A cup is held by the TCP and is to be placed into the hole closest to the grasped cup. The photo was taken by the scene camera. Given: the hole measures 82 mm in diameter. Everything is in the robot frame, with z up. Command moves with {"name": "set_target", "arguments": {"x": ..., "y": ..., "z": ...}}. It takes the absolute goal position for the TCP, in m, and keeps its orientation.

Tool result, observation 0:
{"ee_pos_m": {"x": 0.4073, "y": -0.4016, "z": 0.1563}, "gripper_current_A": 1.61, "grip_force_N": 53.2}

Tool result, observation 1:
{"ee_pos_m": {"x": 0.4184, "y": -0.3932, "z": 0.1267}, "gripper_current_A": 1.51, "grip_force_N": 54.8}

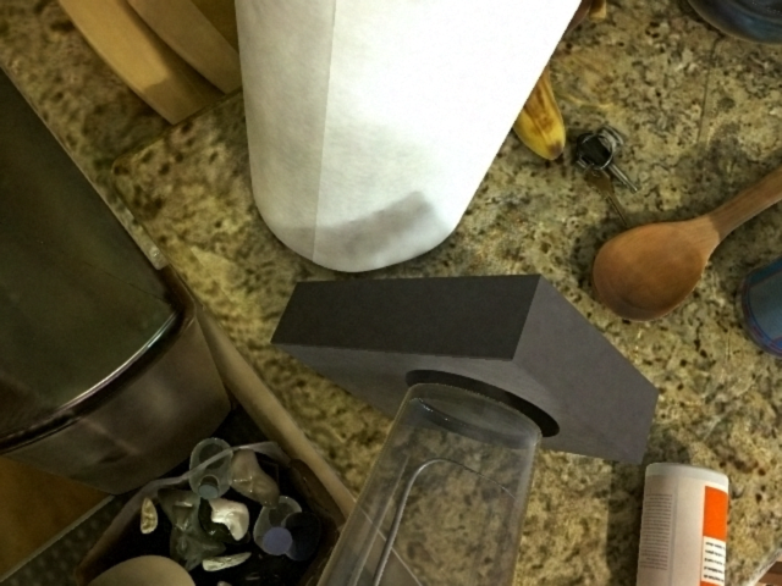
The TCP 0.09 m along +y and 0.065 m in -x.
{"name": "set_target", "arguments": {"x": 0.3534, "y": -0.3032, "z": 0.1267}}

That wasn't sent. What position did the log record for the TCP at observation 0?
{"x": 0.4073, "y": -0.4016, "z": 0.1563}
